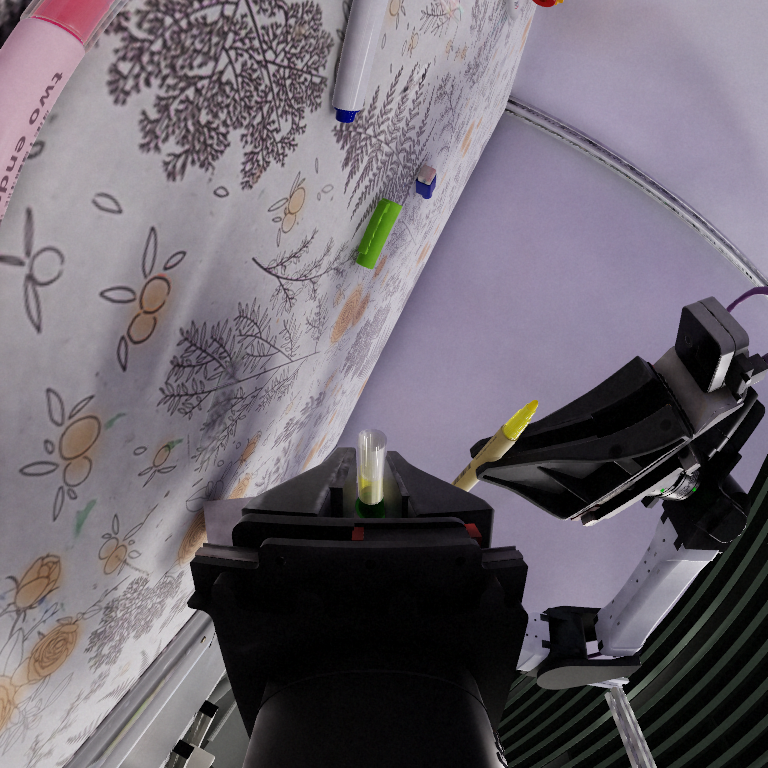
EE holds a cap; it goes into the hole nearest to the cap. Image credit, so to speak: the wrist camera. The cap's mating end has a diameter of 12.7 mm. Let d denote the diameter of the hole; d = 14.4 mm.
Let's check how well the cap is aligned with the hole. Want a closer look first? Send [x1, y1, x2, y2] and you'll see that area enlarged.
[330, 400, 450, 520]
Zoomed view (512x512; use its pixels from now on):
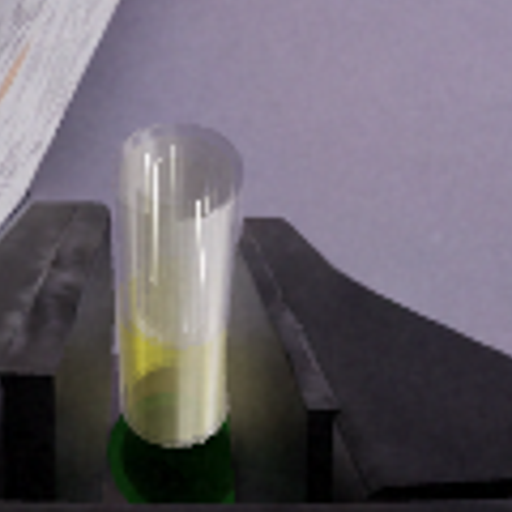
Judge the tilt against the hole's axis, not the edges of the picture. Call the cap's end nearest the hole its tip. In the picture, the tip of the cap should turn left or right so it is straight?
left
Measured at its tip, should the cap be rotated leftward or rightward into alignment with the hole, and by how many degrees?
Leftward, 15°
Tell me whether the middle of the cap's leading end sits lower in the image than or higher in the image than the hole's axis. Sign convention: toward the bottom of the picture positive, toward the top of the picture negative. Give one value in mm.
-3
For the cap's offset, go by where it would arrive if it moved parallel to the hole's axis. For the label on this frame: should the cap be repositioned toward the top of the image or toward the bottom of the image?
Bottom
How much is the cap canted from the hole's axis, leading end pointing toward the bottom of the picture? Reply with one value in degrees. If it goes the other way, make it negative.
+10
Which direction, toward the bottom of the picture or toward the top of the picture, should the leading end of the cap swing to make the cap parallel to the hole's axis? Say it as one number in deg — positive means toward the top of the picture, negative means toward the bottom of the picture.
+10
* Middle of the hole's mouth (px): [180, 459]
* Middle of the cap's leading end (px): [174, 403]
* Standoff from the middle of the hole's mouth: 10 mm
